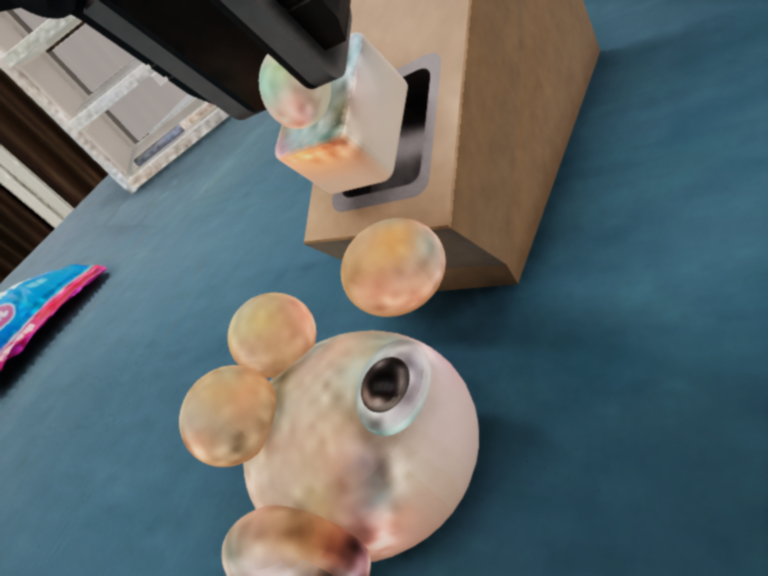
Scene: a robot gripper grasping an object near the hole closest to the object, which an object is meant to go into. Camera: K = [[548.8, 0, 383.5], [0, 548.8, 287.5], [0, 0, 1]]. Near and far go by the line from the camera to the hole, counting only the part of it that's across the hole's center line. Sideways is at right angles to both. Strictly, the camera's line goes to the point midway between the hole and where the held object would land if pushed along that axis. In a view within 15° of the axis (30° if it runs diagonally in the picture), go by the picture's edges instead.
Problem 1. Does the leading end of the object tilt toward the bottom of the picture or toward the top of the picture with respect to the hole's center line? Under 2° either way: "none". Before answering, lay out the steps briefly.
Leading end at [368, 140]
30 mm back along its center line: [282, 67]
If it were straight, that would be at [281, 76]
The difference has a component of 7.6 px toward the top of the picture
At about 4.9 px/mm, that's 7.6 / 4.9 = 1.6 mm
Its rear end leans asin(1.6 / 30) = 3° that way, so its leading end points toward the bottom of the picture
Answer: down
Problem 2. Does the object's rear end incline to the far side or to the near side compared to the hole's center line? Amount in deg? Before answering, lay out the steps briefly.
Leading end at [368, 140]
30 mm back along its center line: [282, 67]
If it were straight, that would be at [281, 76]
The difference has a component of 4.6 px to the far side
At about 2.72 px/mm, that's 4.6 / 2.72 = 1.7 mm
Its rear end leans asin(1.7 / 30) = 3° that way, so its leading end points to the near side
Answer: far side, 3°
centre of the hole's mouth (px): [384, 134]
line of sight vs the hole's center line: 47°
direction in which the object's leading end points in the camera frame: [0.58, 0.31, 0.75]
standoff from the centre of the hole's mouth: 3.5 mm
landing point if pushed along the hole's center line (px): [376, 146]
